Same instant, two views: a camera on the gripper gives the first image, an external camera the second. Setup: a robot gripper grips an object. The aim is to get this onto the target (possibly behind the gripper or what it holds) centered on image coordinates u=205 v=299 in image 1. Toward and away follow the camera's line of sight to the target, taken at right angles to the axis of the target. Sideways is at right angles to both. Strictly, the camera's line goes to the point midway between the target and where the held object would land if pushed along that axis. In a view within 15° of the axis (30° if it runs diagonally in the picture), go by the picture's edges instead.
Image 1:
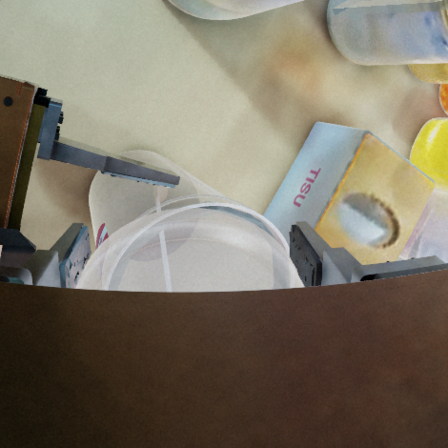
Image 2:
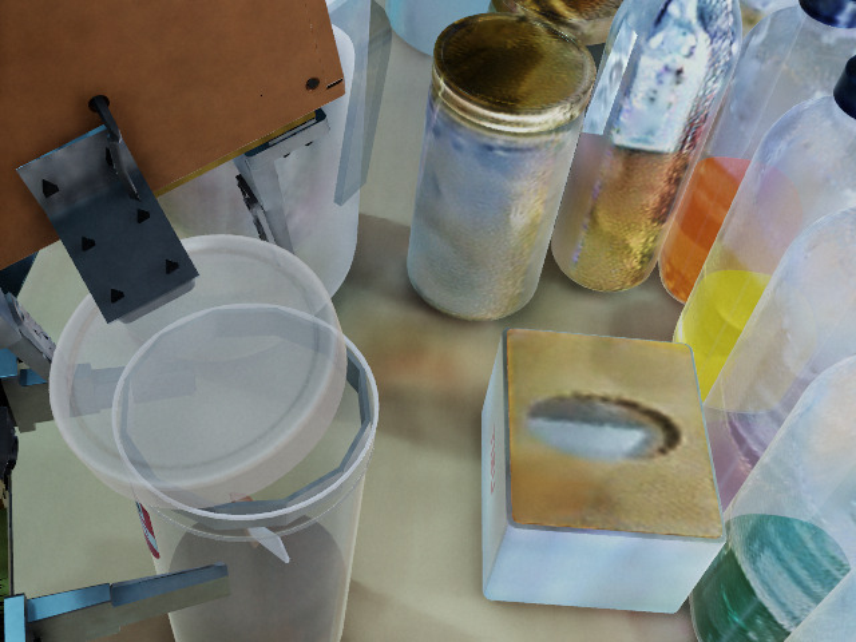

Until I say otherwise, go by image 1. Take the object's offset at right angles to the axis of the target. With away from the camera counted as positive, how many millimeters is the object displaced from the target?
-8.8 mm
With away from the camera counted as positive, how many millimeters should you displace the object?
8.8 mm
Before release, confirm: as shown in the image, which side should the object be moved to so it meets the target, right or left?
Right
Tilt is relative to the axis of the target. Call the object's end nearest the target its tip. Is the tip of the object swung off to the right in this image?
Yes.
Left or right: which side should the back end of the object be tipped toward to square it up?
Right
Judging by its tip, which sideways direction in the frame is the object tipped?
Right
